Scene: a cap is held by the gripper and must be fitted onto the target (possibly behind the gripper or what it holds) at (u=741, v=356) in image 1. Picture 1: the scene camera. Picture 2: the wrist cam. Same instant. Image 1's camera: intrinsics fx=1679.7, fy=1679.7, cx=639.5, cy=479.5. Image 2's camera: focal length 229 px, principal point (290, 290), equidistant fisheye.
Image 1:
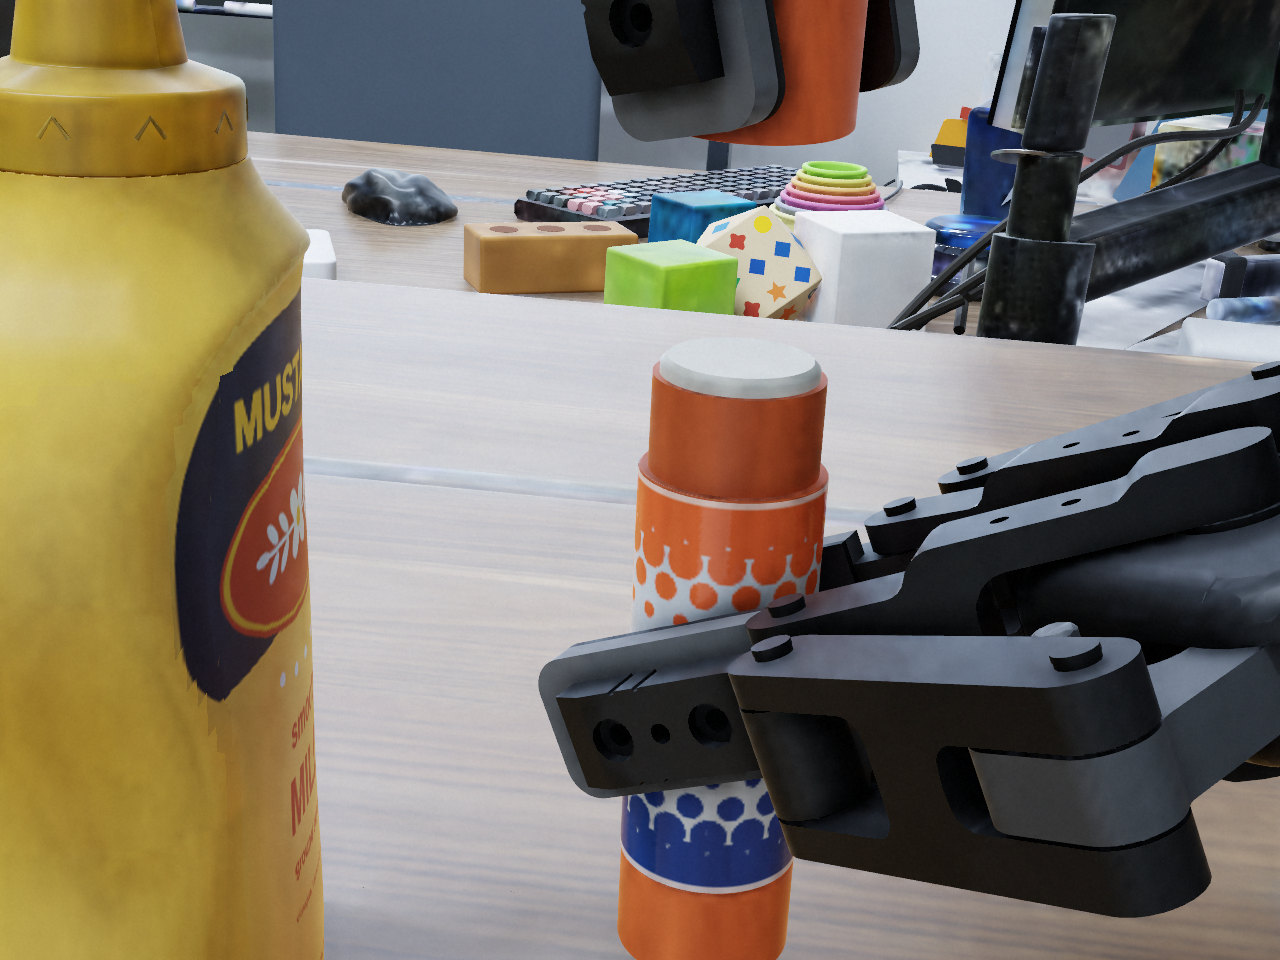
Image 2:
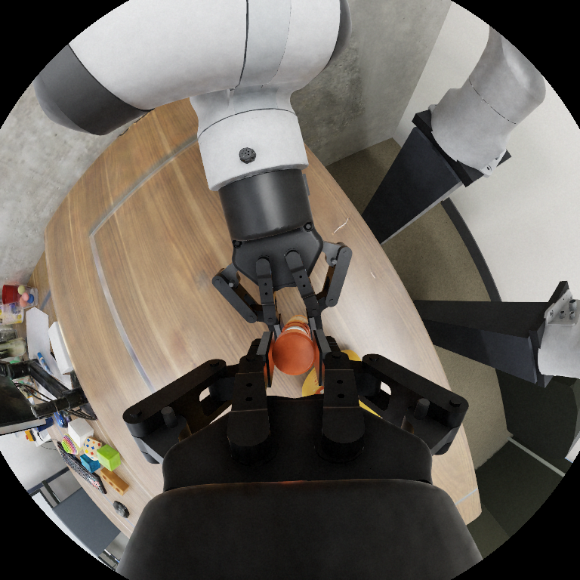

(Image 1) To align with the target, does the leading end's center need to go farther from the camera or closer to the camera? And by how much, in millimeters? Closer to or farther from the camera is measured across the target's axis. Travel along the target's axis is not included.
Farther, 1.2 mm
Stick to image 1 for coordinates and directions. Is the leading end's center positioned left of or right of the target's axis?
Left
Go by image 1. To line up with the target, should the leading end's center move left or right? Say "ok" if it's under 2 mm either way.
ok
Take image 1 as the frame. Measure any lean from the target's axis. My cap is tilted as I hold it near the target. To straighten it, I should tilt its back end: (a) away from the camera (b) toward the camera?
a
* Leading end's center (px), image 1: (752, 120)
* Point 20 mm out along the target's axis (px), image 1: (752, 215)
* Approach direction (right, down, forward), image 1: [-0.05, 0.94, 0.34]
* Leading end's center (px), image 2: (293, 347)
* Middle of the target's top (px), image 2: (294, 339)
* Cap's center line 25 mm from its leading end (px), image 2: (294, 354)
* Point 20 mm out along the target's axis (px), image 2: (292, 344)
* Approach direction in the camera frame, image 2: [0.09, 0.03, 1.00]
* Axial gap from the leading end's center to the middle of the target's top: 33.0 mm
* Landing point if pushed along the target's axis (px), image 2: (296, 339)
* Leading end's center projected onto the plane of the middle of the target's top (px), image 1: (734, 358)
